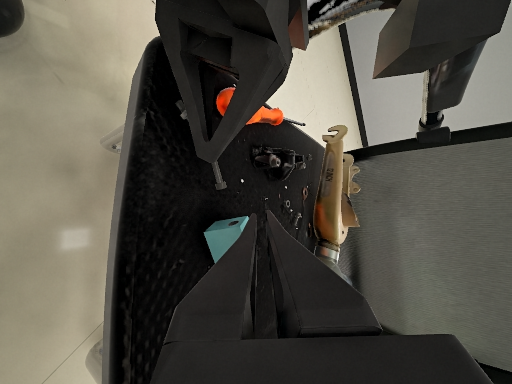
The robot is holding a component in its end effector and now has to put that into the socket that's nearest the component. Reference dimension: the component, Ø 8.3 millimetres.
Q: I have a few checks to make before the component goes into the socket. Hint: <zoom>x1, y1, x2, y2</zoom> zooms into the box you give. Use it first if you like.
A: <zoom>180, 120, 290, 230</zoom>
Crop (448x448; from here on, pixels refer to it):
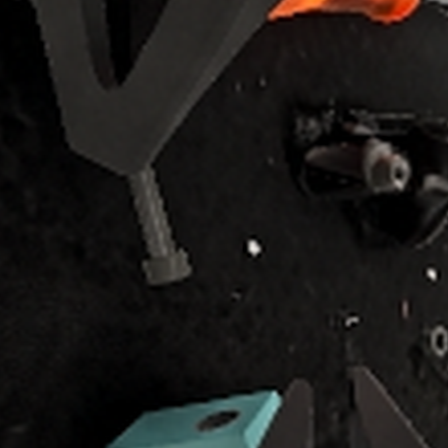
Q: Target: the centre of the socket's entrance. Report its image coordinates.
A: (217, 420)
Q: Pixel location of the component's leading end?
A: (170, 280)
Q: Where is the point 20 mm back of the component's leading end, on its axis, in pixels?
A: (142, 180)
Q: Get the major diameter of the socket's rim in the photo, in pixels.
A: 44 px
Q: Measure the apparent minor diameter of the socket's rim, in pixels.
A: 14 px
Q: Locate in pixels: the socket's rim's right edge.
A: (239, 412)
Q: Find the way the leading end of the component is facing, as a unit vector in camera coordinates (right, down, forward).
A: [0.23, 0.95, 0.21]
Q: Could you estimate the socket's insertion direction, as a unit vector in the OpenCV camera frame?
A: [0.27, 0.94, 0.19]
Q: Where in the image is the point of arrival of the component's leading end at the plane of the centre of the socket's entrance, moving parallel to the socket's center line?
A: (216, 421)
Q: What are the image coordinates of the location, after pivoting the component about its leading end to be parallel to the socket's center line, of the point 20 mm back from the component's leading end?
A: (138, 181)
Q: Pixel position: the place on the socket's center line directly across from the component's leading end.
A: (172, 280)
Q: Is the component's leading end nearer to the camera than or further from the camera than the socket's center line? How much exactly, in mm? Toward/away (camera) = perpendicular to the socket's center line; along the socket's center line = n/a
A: Hard to tell from this view: somewhere between 4.0 mm nearer and 8.0 mm further. A closer look or another angle would help.
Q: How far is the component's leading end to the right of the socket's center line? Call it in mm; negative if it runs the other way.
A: -0.4
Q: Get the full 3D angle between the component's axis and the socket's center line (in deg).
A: 3 degrees
